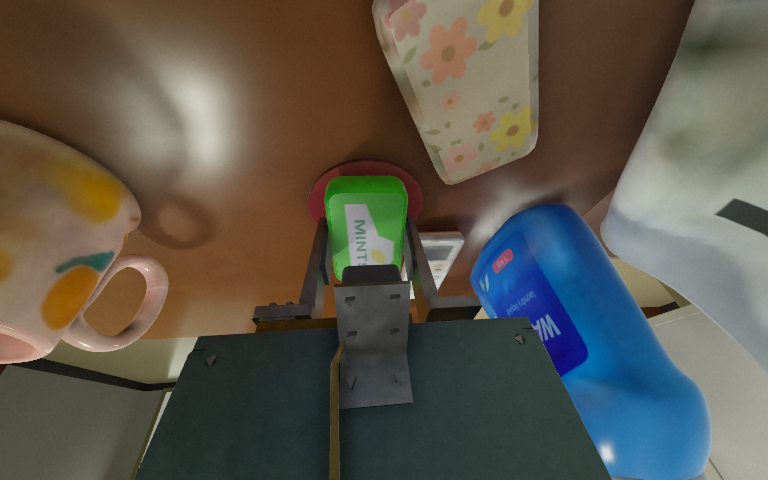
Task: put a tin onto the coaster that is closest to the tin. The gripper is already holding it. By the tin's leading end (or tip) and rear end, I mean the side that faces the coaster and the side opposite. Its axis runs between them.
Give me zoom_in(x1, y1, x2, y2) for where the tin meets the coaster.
zoom_in(270, 100, 490, 320)
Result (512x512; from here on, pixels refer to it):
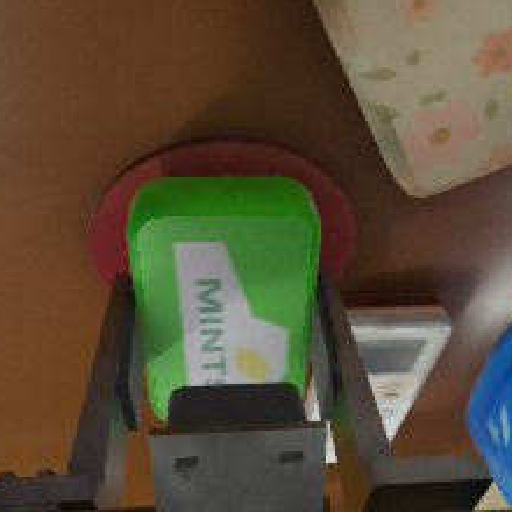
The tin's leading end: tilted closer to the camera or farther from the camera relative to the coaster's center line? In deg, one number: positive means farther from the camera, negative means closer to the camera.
14
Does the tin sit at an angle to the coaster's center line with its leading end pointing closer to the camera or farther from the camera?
Farther
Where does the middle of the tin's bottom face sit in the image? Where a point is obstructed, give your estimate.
(224, 293)
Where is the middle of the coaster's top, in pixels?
(225, 254)
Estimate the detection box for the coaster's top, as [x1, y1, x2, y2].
[88, 142, 357, 332]
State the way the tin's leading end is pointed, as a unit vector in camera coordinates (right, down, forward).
[-0.09, -0.64, 0.77]
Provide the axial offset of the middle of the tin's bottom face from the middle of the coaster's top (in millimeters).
17.8 mm
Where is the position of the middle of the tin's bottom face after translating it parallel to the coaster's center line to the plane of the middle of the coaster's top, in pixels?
(222, 254)
